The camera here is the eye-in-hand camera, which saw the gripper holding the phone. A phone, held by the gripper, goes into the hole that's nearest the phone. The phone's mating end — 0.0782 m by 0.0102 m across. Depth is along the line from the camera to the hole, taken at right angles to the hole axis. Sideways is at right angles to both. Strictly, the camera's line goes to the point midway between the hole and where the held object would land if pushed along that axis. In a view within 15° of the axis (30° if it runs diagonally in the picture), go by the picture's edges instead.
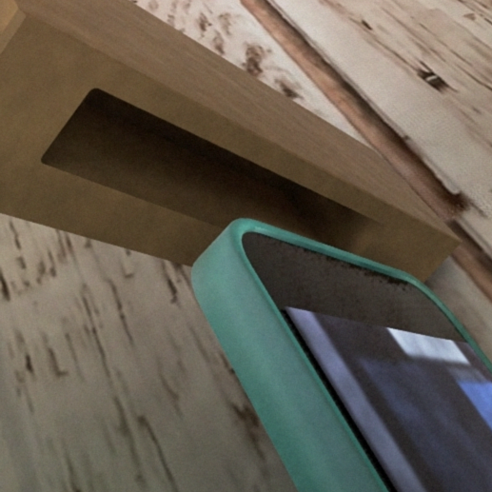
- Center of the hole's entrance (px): (249, 201)
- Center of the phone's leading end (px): (321, 264)
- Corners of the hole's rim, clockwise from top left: (93, 85), (386, 225), (345, 272), (37, 163)
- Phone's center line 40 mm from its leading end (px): (439, 437)
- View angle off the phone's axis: 62°
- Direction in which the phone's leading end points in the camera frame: [-0.48, -0.68, 0.56]
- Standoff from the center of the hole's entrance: 0.0110 m
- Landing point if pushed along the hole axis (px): (295, 229)
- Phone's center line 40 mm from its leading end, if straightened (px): (445, 426)
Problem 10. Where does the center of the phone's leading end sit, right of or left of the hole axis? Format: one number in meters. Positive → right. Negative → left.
+0.0040
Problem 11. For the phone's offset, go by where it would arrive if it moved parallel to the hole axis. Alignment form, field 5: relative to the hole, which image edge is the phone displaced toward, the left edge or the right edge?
Right edge
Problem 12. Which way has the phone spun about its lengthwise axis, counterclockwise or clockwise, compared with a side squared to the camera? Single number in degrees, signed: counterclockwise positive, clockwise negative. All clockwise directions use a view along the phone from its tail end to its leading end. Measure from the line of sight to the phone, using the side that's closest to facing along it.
+21
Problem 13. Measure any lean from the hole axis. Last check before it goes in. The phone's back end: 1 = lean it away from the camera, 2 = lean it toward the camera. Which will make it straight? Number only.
2
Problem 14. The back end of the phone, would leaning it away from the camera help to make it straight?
No
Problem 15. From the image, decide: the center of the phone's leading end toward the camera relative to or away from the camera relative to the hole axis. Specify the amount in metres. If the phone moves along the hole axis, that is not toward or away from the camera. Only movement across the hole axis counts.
Away, 0.0159 m
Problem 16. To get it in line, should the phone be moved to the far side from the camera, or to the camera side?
To the camera side, 15.9 mm.
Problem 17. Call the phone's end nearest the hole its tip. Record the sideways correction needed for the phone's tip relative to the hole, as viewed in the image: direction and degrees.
Left, 3°
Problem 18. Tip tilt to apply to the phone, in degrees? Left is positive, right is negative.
+3°
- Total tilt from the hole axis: 5°
